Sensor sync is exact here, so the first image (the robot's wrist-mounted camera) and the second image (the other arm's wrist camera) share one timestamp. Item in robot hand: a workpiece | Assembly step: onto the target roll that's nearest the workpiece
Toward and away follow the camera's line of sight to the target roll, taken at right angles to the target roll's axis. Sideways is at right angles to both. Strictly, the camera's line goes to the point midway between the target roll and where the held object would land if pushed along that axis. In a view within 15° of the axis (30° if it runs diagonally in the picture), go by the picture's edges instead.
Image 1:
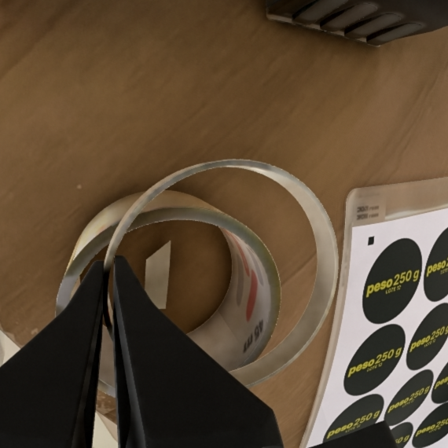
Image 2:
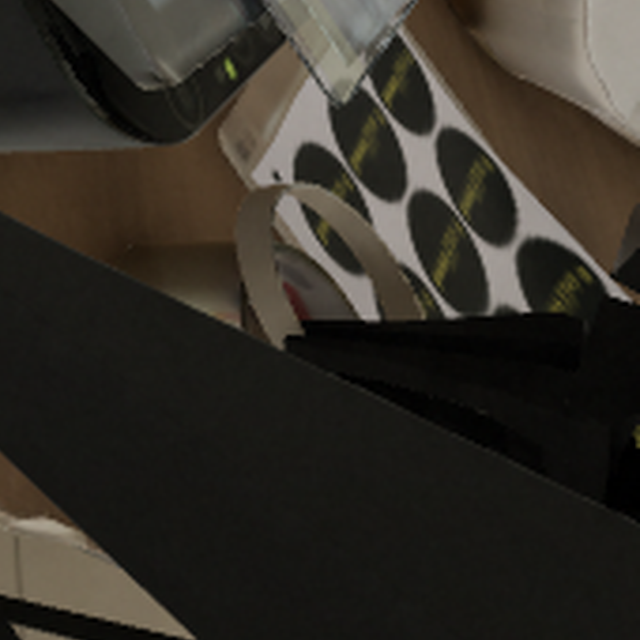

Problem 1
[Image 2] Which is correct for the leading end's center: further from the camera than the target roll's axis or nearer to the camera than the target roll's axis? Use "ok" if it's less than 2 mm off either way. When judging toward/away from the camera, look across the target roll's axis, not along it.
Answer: Further
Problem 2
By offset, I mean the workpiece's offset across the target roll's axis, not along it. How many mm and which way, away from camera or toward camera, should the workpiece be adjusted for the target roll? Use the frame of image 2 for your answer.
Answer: 3.6 mm toward the camera.
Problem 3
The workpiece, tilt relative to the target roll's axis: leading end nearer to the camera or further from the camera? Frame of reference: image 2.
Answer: Further
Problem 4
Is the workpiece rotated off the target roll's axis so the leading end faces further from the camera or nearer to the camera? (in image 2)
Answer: Further
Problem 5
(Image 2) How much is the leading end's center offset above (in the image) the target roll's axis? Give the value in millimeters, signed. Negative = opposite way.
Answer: +23.8
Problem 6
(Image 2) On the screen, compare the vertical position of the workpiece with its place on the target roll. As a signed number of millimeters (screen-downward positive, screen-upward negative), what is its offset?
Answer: -23.8 mm
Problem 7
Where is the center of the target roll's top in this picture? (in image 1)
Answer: [173, 320]
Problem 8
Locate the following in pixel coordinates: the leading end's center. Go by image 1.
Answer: [221, 279]
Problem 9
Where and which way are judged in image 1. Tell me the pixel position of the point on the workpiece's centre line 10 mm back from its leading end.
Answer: [230, 287]
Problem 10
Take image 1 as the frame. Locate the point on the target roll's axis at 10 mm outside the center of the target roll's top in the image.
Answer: [178, 332]
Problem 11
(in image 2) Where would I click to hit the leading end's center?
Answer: [317, 298]
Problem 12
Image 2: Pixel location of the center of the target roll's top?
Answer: [319, 364]
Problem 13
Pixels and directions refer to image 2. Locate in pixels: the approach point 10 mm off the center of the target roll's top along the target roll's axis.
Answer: [349, 367]
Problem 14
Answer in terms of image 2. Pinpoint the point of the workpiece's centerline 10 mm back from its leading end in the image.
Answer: [346, 298]
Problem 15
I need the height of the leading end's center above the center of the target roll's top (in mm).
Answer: 5.0
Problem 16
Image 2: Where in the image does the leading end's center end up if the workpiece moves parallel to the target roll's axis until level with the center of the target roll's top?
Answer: [302, 298]
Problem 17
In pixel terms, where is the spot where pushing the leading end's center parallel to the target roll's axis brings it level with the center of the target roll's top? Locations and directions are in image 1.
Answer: [217, 274]
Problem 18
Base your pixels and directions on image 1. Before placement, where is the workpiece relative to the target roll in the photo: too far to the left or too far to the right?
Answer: It's too far to the right.
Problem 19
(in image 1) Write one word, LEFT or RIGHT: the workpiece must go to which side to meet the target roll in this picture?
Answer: LEFT
